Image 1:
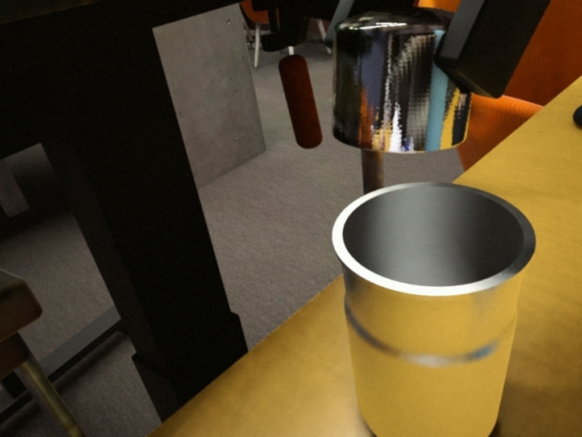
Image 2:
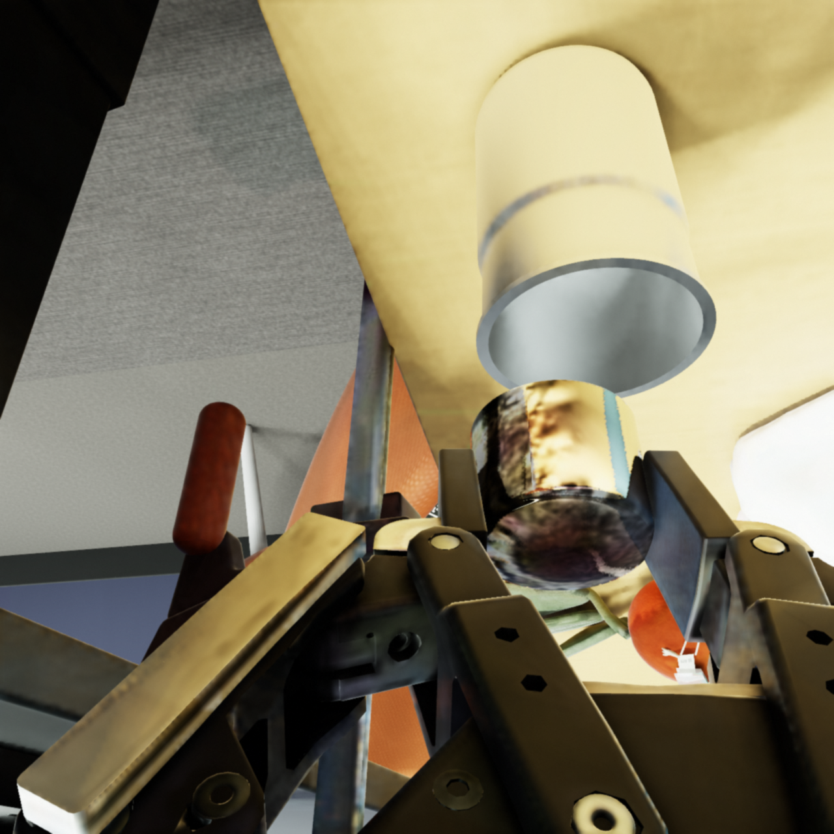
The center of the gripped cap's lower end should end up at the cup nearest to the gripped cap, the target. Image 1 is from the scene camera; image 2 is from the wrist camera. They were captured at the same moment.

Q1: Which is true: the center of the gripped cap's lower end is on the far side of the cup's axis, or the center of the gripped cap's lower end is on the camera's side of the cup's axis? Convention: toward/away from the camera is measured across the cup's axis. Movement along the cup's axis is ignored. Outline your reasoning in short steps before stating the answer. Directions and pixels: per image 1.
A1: Image 1: leading end at (397, 134), cup at (428, 231)
Image 2: leading end at (552, 434), cup at (593, 336)
Let g be the gap along the axis, d the offset away from image 1's camera, and s the offset to the right in image 1
s ≈ -8.9 mm
In image 1 it looks 27.7 mm out along the axis: 0.82 g + 0.58 d + 0.02 s = 27.7
In image 2 it looks 20.6 mm out along the axis: 0.8 g - 0.53 d - 0.29 s = 20.6
Solving: g = 28.1 mm, d = 8.4 mm
Answer: Far side

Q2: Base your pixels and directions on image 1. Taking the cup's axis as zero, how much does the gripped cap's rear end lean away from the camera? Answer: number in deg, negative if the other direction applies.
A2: +9
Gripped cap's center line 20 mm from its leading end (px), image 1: (403, 61)
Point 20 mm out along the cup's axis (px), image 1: (429, 172)
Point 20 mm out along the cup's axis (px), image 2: (602, 404)
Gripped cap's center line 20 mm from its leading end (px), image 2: (558, 505)
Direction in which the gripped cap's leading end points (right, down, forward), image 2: [0.05, -0.74, 0.67]
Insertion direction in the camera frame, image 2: [0.01, -0.85, 0.53]
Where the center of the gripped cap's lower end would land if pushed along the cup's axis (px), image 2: (543, 336)
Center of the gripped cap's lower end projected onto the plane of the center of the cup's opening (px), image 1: (398, 216)
